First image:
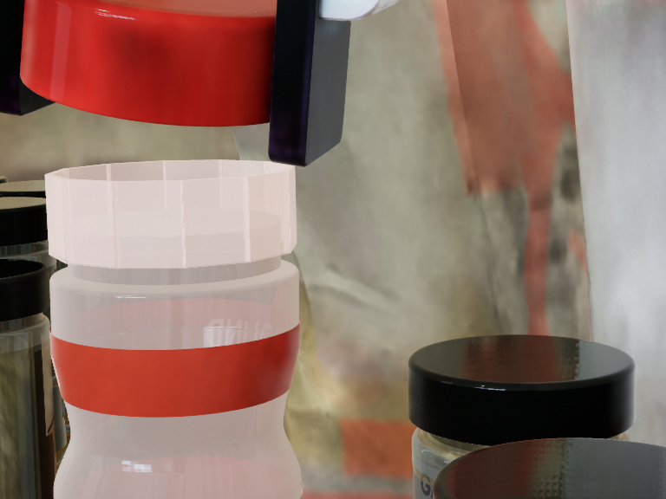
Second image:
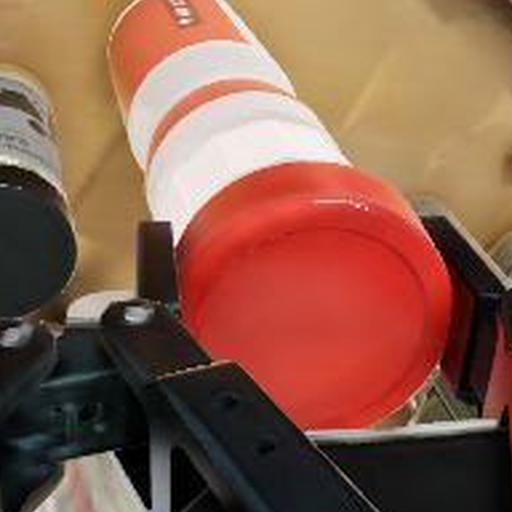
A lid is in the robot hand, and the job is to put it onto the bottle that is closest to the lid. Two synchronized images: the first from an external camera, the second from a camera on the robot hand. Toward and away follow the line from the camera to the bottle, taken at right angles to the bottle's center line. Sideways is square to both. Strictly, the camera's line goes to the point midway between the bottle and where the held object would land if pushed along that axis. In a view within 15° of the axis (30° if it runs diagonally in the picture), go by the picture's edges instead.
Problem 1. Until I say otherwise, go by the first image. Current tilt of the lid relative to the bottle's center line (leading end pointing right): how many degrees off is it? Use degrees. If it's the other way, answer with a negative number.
-7

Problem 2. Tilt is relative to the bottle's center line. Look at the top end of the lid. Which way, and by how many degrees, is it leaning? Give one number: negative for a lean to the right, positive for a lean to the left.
-7°

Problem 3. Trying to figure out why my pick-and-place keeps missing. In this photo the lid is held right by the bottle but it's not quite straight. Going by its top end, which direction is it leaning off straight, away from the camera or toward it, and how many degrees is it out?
Toward the camera, 13°

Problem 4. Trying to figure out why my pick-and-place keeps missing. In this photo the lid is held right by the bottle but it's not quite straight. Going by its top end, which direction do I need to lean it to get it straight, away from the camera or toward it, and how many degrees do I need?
Away from the camera, 13°

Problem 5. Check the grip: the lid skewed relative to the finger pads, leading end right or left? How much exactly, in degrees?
Left, 3 degrees
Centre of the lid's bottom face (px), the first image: (166, 86)
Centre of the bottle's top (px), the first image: (172, 169)
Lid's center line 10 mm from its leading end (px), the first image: (170, 35)
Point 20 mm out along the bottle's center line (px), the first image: (168, 66)
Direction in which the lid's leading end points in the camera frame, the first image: [-0.13, 0.93, 0.35]
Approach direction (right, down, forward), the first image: [0.02, 0.99, 0.15]
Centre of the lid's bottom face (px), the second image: (301, 284)
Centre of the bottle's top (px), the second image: (278, 248)
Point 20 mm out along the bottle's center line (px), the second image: (308, 303)
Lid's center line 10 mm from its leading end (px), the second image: (308, 309)
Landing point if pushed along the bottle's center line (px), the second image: (277, 241)
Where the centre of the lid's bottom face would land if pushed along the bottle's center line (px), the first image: (169, 170)

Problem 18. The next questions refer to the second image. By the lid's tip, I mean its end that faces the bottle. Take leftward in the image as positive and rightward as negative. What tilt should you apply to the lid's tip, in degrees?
6°

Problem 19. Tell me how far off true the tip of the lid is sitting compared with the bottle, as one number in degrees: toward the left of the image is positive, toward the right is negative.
-6°
